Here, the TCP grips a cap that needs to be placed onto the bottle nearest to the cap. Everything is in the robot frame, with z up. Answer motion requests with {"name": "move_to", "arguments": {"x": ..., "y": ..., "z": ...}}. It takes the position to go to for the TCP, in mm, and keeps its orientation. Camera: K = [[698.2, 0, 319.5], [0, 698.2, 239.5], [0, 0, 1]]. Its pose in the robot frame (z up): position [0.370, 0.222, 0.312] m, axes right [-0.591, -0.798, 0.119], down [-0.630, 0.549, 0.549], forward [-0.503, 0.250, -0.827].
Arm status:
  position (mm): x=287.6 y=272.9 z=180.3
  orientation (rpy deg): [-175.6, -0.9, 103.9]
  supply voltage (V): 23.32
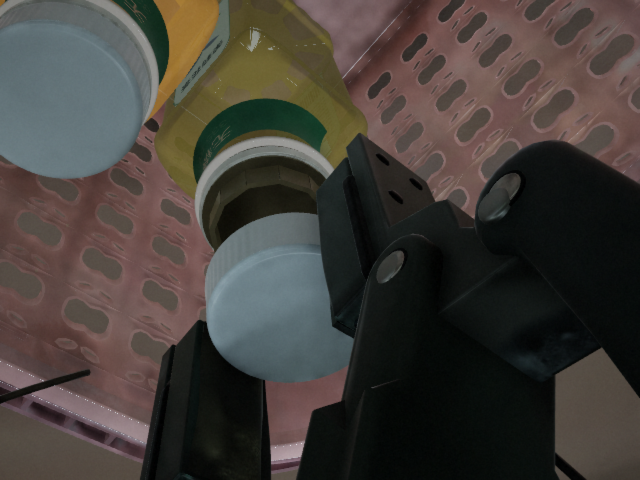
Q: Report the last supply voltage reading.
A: 23.32 V

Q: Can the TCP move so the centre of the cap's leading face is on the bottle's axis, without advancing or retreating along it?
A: {"name": "move_to", "arguments": {"x": 285.0, "y": 278.1, "z": 180.3}}

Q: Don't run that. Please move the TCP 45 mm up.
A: {"name": "move_to", "arguments": {"x": 287.6, "y": 272.9, "z": 225.3}}
